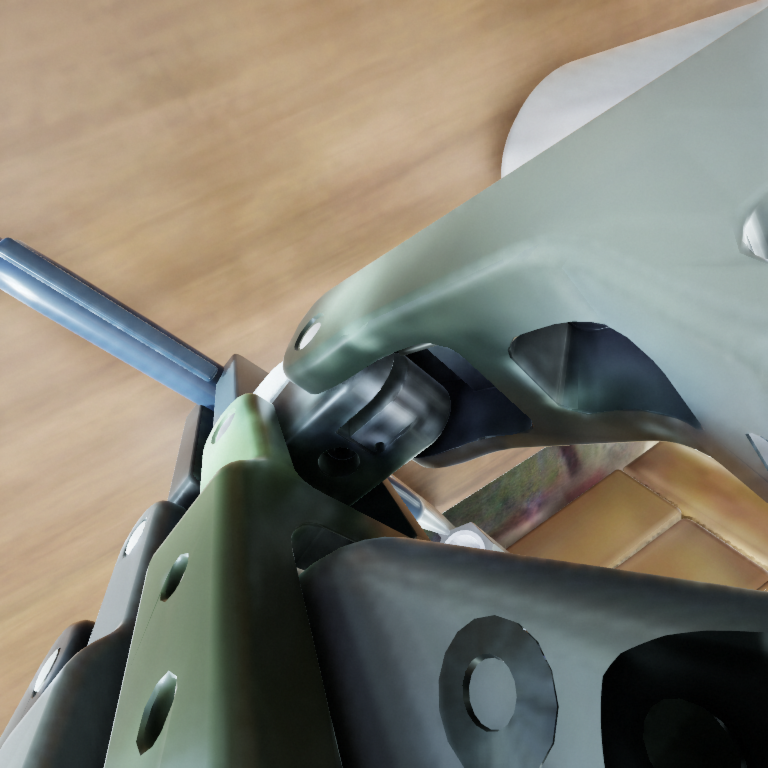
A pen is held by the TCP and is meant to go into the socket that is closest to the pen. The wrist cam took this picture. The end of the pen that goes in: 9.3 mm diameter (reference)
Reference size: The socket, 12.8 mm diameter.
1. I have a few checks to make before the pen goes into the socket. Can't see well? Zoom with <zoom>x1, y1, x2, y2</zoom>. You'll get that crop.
<zoom>400, 490, 510, 600</zoom>
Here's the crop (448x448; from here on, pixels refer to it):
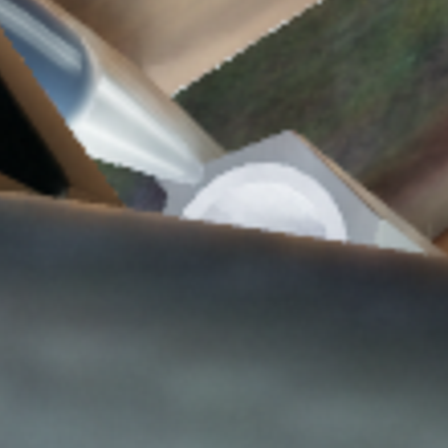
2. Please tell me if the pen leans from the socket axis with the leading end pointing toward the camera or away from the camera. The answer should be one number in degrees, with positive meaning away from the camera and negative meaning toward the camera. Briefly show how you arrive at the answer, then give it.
Leading end at (200, 176)
10 mm back along its center line: (111, 122)
If it were straight, that would be at (130, 125)
The difference has a component of 20.3 px away from the camera
At about 10.79 px/mm, that's 20.3 / 10.79 = 1.9 mm
Its back end leans asin(1.9 / 10) = 11° that way, so its leading end points toward the camera
So: -11
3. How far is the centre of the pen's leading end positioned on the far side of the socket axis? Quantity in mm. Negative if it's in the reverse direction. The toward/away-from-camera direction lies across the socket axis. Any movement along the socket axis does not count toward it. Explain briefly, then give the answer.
Leading end at (200, 176), socket at (253, 266)
Gap along the axis ≈ 6.0 mm
Pushed straight in, it lands at (238, 204)
Its miss has a component of 44.5 px away from the camera
Scale that way ≈ 11.3 px/mm
Offset = 44.5 / 11.3 = 3.9 mm
So: 3.9
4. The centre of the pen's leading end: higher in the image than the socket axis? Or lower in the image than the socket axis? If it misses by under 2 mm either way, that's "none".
Higher
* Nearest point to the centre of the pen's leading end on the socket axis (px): (214, 238)
